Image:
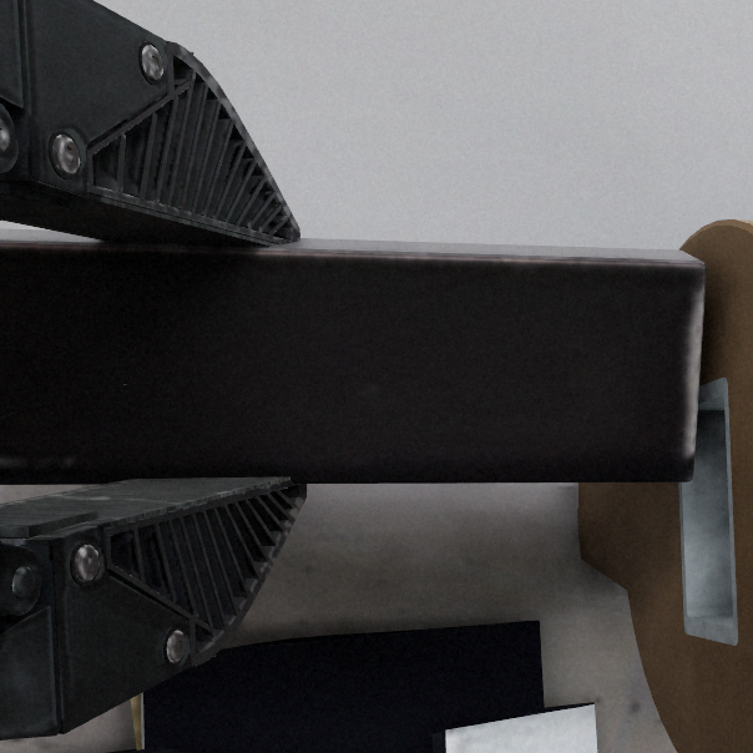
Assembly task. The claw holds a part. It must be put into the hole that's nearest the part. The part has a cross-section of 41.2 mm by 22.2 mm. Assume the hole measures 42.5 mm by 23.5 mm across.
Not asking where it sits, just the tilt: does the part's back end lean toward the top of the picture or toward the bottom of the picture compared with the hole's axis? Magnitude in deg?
1° up
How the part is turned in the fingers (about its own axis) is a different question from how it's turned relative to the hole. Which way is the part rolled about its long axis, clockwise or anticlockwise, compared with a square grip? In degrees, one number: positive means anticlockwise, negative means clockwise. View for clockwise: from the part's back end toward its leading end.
-11
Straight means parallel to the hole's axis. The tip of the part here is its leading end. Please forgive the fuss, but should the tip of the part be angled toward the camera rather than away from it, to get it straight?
No
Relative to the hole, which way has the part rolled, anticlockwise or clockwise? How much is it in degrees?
21° clockwise
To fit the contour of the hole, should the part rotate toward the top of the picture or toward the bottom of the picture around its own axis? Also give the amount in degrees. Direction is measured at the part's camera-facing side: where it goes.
21° up
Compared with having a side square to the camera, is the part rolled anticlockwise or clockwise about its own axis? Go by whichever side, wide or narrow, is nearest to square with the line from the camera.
Clockwise
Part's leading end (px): (689, 364)
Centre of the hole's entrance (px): (704, 512)
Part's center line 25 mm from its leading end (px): (559, 362)
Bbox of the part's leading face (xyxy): [673, 249, 708, 484]
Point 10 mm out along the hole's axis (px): (656, 513)
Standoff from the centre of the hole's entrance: 2.9 mm
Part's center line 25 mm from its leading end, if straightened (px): (563, 362)
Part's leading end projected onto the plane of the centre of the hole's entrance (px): (703, 364)
